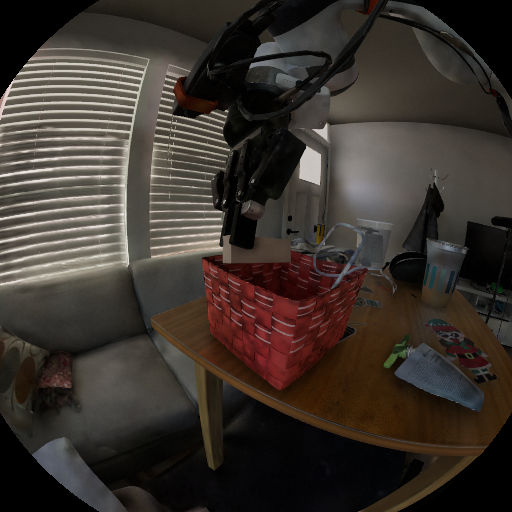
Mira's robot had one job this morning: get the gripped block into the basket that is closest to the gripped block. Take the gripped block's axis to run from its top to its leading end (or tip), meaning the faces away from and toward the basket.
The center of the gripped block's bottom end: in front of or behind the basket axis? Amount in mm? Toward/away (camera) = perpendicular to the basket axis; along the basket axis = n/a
Unclear from this view: somewhere between 17.0 mm in front and 2.0 mm in front. I'd look again from closer, or from another side.

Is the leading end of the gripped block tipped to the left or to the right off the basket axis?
right

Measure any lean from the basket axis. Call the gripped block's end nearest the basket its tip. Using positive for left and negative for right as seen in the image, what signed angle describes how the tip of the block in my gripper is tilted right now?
-5°

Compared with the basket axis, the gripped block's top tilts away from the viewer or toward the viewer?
away
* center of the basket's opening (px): x=286, y=271
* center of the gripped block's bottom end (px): x=259, y=262
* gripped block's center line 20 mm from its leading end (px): x=259, y=242
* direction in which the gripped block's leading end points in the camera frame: [0.00, 1.00, -0.02]
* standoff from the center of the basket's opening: 8.3 mm
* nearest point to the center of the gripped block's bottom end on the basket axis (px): x=287, y=263
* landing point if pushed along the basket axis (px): x=259, y=270
